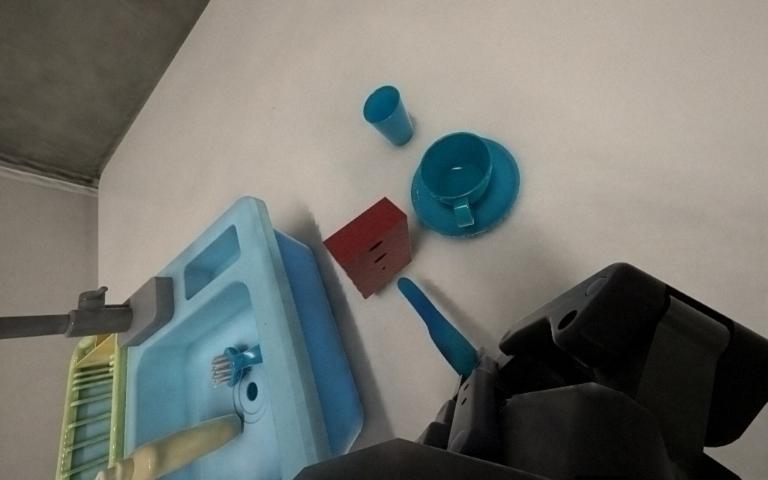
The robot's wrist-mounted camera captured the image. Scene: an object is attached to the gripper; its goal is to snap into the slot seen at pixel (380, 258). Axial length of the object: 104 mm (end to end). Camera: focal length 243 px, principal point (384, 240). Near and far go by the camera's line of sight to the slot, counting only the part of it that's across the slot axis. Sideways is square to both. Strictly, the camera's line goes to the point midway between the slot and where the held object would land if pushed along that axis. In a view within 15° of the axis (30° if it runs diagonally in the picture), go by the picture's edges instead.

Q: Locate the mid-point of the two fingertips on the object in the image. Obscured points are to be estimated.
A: (487, 374)

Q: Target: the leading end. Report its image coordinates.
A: (400, 279)

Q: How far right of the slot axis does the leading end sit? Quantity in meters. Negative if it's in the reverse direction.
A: 0.000

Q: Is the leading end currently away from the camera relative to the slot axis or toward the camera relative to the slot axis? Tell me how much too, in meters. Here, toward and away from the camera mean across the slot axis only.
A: Away, 0.010 m

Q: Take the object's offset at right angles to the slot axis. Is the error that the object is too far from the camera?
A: Yes

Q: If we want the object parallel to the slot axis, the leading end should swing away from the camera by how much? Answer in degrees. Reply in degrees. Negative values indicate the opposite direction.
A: -21

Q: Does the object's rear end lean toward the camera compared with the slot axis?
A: Yes

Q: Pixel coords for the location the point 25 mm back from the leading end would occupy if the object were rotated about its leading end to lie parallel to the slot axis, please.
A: (421, 302)

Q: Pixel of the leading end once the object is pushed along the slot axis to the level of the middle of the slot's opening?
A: (383, 261)

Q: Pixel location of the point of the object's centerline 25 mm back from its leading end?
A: (417, 299)
